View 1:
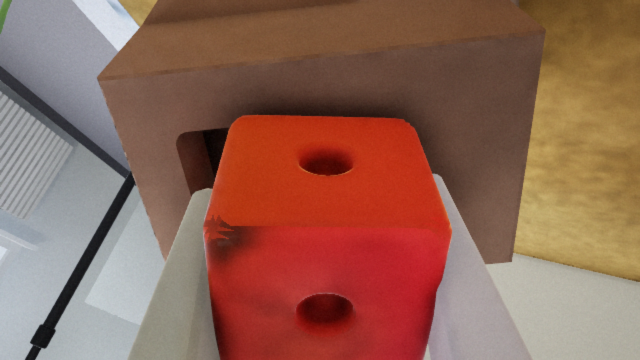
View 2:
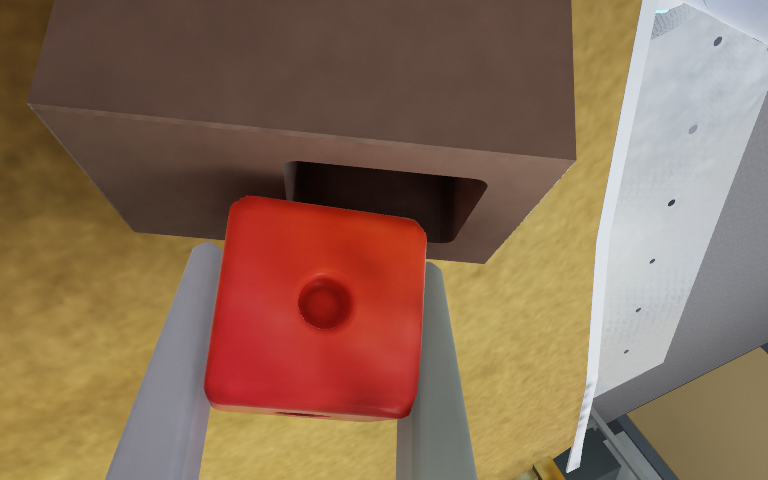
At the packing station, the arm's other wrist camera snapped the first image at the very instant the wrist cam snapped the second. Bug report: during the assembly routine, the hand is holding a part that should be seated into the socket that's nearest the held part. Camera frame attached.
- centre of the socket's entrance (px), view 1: (273, 196)
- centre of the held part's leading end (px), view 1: (320, 187)
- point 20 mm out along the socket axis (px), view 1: (267, 260)
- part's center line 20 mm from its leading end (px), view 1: (322, 253)
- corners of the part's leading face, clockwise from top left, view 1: (232, 110), (412, 114), (392, 250), (241, 248)
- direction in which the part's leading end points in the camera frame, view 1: [-0.02, -0.55, 0.84]
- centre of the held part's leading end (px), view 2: (320, 231)
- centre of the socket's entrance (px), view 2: (378, 207)
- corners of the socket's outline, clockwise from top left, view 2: (281, 159), (491, 180), (451, 244), (290, 229)
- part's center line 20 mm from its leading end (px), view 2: (310, 336)
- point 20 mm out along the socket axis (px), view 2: (370, 312)
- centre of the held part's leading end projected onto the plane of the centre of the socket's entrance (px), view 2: (323, 210)
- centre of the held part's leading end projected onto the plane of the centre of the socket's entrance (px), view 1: (319, 175)
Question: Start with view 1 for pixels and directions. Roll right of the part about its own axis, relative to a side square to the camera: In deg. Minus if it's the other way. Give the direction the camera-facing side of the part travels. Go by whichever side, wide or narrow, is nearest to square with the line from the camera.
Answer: 3.8
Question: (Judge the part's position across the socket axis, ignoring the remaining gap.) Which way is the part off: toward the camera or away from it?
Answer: Toward the camera, 6 mm.
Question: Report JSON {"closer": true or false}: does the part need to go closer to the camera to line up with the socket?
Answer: {"closer": false}
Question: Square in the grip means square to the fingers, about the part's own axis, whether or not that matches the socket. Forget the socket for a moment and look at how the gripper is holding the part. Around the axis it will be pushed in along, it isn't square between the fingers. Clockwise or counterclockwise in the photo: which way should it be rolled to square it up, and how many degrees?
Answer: counterclockwise, 6.5 degrees
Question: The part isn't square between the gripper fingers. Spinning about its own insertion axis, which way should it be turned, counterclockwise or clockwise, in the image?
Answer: counterclockwise
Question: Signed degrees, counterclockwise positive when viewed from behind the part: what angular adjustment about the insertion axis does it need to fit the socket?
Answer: +7.9
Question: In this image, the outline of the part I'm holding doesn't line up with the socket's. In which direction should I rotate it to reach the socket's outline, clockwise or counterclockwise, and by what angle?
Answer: Counterclockwise, 7.9°.
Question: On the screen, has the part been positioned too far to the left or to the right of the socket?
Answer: It has been positioned too far to the right.
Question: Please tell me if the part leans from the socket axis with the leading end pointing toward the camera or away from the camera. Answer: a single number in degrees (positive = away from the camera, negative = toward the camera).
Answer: 0.7
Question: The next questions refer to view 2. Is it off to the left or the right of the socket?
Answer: left
